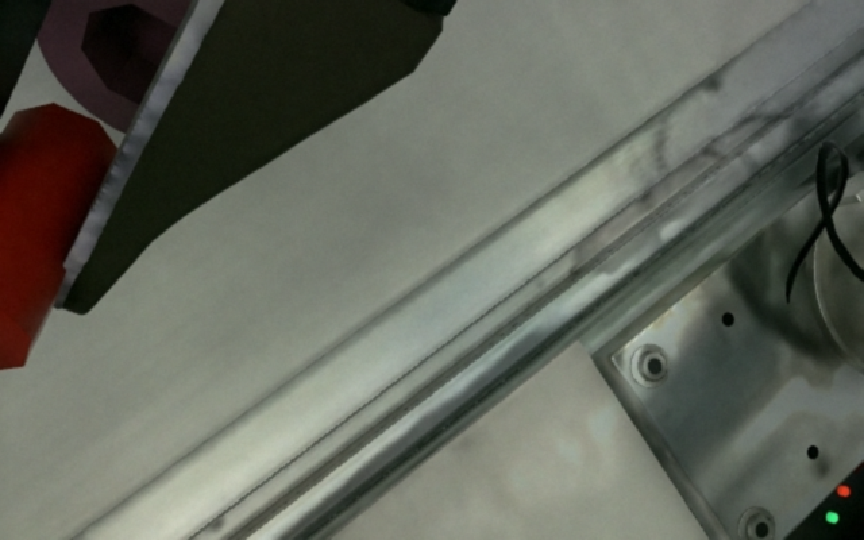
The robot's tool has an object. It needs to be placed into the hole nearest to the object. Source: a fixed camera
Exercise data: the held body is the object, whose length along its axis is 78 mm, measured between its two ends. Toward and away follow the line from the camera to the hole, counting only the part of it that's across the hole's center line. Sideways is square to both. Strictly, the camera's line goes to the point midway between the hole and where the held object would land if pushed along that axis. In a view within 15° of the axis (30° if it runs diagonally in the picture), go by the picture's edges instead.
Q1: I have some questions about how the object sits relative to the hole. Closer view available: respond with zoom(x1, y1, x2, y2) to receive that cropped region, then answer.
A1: zoom(0, 0, 360, 360)
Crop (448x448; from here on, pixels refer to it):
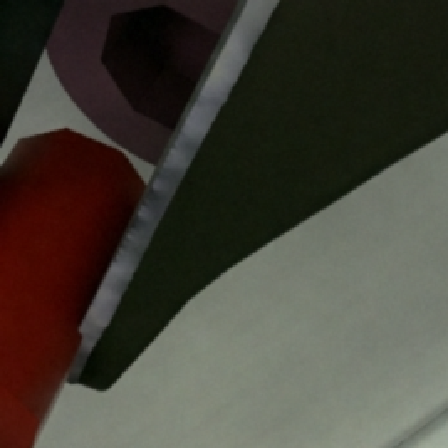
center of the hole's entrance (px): (177, 75)
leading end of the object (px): (82, 183)
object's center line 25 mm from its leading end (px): (9, 313)
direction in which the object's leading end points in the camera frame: [0.07, -0.73, 0.68]
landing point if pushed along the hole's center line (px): (166, 68)
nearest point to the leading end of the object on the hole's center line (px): (95, 191)

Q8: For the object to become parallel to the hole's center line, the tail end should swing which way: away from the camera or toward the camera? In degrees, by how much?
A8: away, 5 degrees

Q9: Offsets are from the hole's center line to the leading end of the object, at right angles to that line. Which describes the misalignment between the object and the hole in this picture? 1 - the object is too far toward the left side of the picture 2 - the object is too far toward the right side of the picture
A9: 1

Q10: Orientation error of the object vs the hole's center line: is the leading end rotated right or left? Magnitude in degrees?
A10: left, 4 degrees
